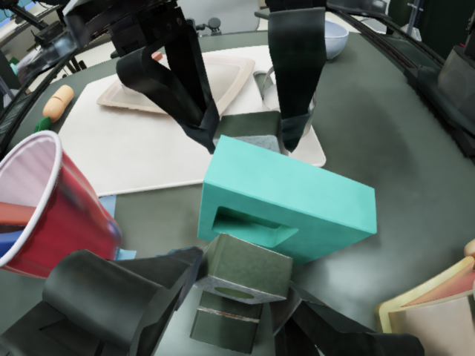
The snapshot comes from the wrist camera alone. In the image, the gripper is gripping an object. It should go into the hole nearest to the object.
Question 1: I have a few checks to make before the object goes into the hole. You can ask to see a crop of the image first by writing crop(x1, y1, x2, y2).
crop(180, 160, 340, 320)
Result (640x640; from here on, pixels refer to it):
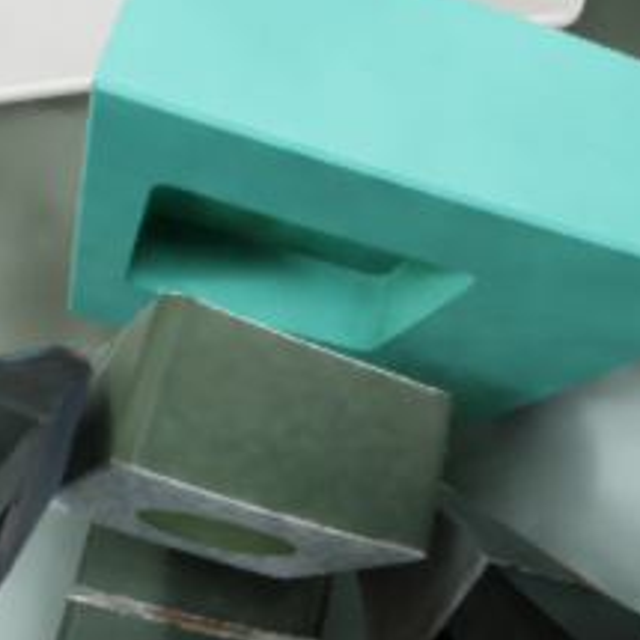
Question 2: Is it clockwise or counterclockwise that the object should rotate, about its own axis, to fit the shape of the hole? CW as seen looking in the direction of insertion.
counterclockwise
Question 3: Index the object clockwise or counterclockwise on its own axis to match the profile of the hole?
counterclockwise
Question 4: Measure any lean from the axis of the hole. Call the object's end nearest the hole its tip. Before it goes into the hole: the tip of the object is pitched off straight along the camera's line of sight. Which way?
Away from the lens
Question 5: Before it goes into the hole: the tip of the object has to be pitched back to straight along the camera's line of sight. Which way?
Toward the lens
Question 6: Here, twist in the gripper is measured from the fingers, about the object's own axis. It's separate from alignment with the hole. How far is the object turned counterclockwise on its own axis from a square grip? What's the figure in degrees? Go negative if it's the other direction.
-8
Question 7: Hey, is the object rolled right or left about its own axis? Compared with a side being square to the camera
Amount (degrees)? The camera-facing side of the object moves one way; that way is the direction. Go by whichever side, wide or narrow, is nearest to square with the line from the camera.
20° right
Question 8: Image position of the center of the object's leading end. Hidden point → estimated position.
(254, 376)
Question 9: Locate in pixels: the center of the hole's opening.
(280, 282)
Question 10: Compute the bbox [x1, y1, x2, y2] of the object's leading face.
[82, 274, 458, 446]
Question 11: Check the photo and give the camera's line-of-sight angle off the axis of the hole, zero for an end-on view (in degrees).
70
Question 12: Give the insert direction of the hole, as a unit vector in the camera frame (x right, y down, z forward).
[0.24, -0.82, 0.53]
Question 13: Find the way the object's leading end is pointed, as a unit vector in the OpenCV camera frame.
[0.23, -0.74, 0.63]
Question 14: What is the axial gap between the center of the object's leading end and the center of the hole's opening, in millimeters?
13.3
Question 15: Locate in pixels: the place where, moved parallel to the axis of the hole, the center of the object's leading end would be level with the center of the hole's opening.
(277, 282)
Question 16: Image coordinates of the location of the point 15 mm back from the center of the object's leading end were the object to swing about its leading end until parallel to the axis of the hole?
(225, 489)
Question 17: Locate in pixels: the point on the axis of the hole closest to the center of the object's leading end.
(257, 377)
